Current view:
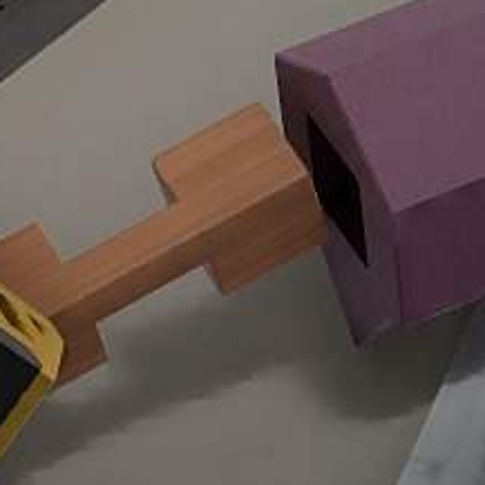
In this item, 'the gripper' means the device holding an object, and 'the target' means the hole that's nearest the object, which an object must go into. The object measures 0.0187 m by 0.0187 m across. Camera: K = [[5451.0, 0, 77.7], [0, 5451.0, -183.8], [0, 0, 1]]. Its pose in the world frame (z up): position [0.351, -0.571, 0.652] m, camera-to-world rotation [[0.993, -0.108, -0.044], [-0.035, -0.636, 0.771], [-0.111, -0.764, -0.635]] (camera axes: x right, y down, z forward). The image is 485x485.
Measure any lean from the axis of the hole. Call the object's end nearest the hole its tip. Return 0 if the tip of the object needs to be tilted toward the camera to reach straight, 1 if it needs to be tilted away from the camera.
1
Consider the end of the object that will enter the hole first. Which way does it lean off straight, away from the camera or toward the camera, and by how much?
Toward the camera, 8°
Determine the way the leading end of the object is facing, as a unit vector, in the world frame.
[0.91, 0.36, 0.19]
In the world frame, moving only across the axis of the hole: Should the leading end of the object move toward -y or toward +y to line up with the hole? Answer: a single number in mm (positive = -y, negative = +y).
5
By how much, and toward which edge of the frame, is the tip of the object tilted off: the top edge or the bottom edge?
7° toward the top edge
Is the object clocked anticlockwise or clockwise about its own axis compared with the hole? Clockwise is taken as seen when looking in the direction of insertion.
Clockwise
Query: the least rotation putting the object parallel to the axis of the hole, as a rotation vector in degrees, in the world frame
[-4, 10, 0]
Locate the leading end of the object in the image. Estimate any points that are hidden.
(296, 168)
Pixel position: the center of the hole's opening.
(336, 189)
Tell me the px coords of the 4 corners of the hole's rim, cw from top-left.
(304, 108), (358, 181), (368, 271), (315, 197)
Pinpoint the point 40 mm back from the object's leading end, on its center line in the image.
(81, 286)
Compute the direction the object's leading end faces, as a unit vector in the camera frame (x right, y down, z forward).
[0.87, -0.47, 0.12]
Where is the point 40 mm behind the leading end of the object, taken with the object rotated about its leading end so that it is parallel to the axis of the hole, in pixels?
(72, 255)
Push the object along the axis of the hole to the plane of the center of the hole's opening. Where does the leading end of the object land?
(321, 158)
